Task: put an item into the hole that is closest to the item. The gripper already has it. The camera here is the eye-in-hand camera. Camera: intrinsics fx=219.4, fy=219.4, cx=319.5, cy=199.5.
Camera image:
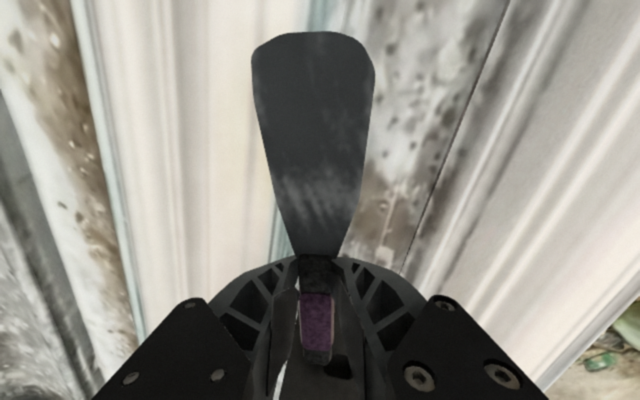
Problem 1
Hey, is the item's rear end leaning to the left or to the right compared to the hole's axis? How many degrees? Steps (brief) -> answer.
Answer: Leading end at [317, 357]
50 mm back along its center line: [316, 300]
If it were straight, that would be at [330, 300]
The difference has a component of 13.3 px to the left
At about 1.79 px/mm, that's 13.3 / 1.79 = 7.4 mm
Its rear end leans asin(7.4 / 50) = 9° that way, so its leading end points to the right
Answer: 9° left
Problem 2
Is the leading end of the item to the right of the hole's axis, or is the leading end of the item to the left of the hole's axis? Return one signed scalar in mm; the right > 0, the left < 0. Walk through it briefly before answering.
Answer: Leading end at [317, 357], hole at [338, 365]
Gap along the axis ≈ 3.3 mm
Pushed straight in, it lands at [316, 360]
Its miss has a component of 22.6 px to the left
Scale that way ≈ 1.58 px/mm
Offset = 22.6 / 1.58 = 14.3 mm
Answer: -14.3
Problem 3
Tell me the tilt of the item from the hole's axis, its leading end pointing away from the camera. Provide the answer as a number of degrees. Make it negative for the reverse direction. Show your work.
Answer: Leading end at [317, 357]
50 mm back along its center line: [316, 300]
If it were straight, that would be at [330, 300]
The difference has a component of 4.0 px nearer to the camera
At about 1.39 px/mm, that's 4.0 / 1.39 = 2.9 mm
Its rear end leans asin(2.9 / 50) = 3° that way, so its leading end points further from the camera
Answer: +3
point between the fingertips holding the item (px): [316, 269]
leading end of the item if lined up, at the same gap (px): [339, 362]
